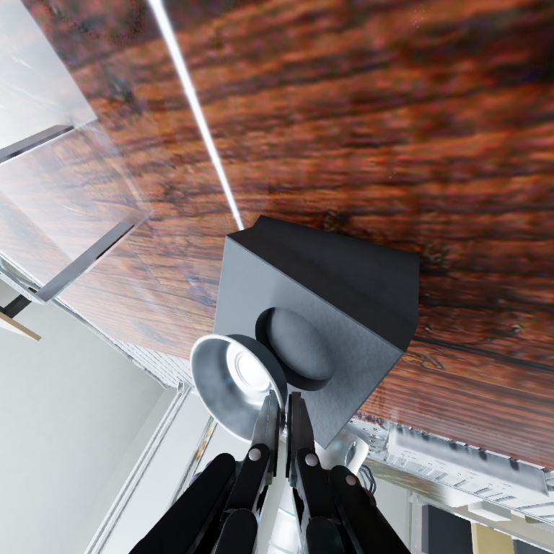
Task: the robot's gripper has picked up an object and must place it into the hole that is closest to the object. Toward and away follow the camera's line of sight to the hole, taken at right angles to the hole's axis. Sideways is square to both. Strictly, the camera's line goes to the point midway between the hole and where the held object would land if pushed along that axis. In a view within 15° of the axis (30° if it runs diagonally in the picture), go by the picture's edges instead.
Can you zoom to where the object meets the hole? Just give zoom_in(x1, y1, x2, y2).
zoom_in(180, 250, 360, 430)
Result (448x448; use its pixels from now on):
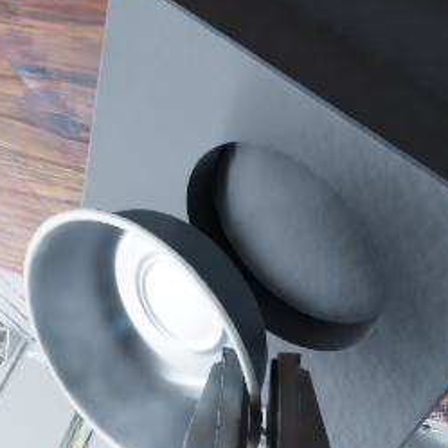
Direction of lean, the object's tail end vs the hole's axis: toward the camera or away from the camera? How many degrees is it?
Toward, 7 degrees
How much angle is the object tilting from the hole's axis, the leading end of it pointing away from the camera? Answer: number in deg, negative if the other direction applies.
7
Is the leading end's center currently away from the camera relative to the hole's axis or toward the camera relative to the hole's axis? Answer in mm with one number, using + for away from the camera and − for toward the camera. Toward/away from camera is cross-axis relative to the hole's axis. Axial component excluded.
10.5
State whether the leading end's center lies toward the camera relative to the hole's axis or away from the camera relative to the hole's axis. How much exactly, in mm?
Away, 10.5 mm
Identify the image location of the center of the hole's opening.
(274, 248)
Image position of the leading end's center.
(181, 302)
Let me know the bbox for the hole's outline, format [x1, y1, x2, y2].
[186, 141, 382, 350]
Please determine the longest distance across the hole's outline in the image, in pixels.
243 px
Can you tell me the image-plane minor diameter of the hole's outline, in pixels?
151 px
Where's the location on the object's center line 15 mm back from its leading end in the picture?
(145, 335)
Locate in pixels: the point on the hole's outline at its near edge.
(337, 192)
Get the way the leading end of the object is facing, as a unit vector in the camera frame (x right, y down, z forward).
[0.54, -0.28, 0.79]
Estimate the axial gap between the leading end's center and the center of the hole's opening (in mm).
27.9 mm
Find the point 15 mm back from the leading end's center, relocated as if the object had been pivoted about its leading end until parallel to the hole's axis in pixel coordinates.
(142, 337)
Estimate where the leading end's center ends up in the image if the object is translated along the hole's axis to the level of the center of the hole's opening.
(243, 246)
